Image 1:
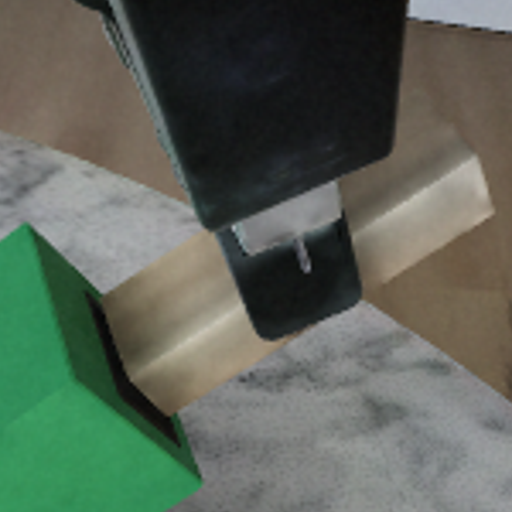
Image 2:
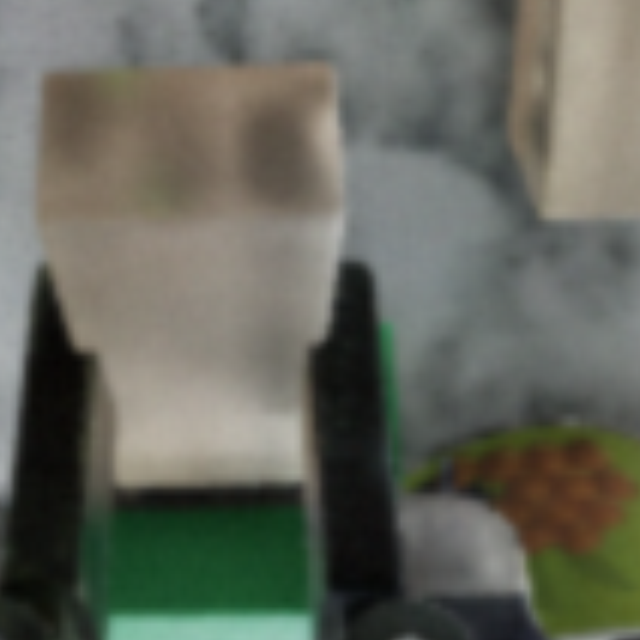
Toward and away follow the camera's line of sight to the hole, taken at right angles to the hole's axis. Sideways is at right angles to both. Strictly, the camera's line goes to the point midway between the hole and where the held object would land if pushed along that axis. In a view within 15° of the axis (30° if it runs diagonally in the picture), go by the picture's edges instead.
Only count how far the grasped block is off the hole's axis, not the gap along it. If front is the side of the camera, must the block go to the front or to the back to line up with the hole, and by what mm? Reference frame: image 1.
To the front, 1.6 mm.
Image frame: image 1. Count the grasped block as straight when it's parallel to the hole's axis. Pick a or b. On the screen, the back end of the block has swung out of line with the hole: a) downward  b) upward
a
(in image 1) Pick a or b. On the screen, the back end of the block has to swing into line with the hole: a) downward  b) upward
b
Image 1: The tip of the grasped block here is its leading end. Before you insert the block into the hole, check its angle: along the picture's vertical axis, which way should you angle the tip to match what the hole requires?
Down
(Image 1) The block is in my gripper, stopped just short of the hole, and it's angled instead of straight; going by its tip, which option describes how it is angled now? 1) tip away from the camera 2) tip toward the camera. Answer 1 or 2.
2
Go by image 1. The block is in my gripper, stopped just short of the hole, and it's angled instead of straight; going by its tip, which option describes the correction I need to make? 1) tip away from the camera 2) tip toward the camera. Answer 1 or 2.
1
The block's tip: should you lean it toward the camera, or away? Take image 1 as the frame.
away
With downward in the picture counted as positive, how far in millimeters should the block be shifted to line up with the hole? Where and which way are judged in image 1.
+1.7 mm
